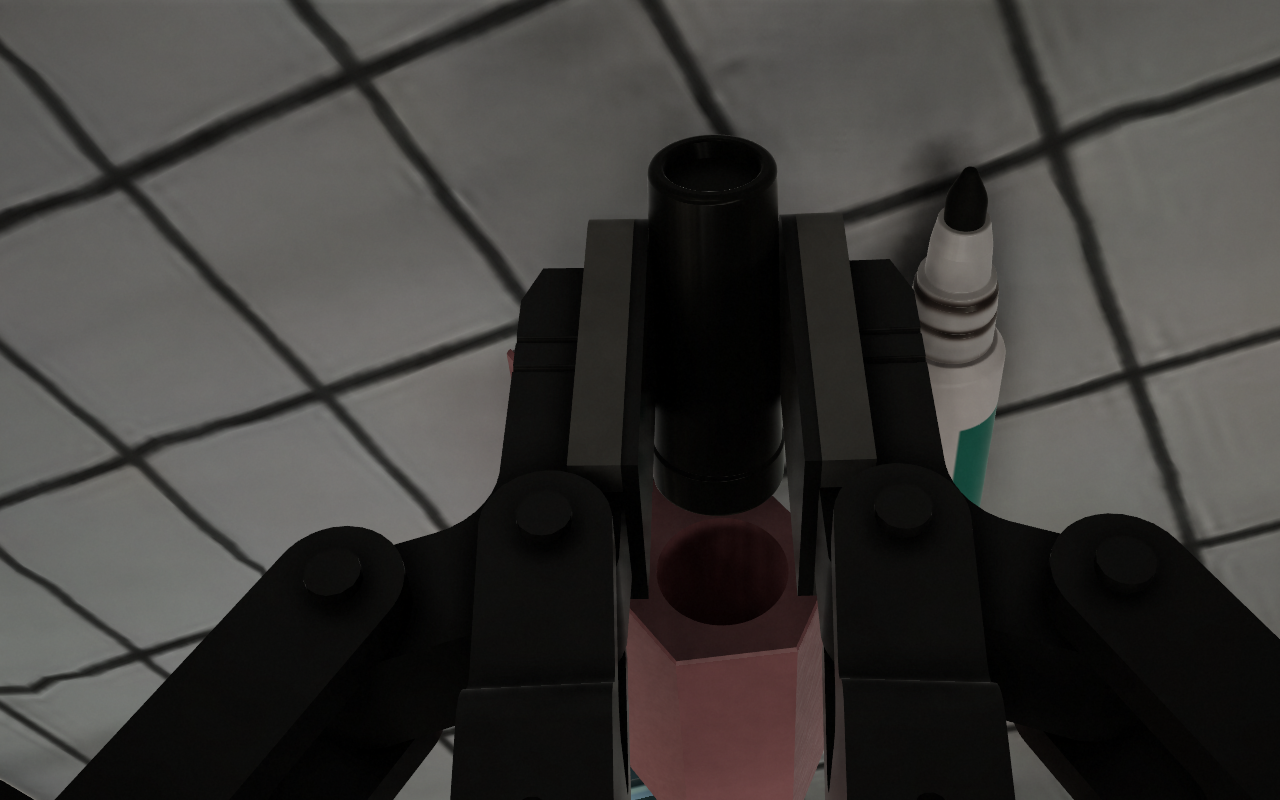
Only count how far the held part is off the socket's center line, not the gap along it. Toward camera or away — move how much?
2.7 mm toward the camera.
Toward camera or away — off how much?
2.7 mm away from the camera.
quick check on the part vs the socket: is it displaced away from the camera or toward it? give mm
away from the camera, 2.7 mm
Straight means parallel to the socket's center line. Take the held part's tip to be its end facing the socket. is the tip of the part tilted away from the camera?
no
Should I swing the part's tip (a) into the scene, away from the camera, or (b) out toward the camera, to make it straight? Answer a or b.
a
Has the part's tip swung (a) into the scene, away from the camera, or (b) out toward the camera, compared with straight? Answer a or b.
b
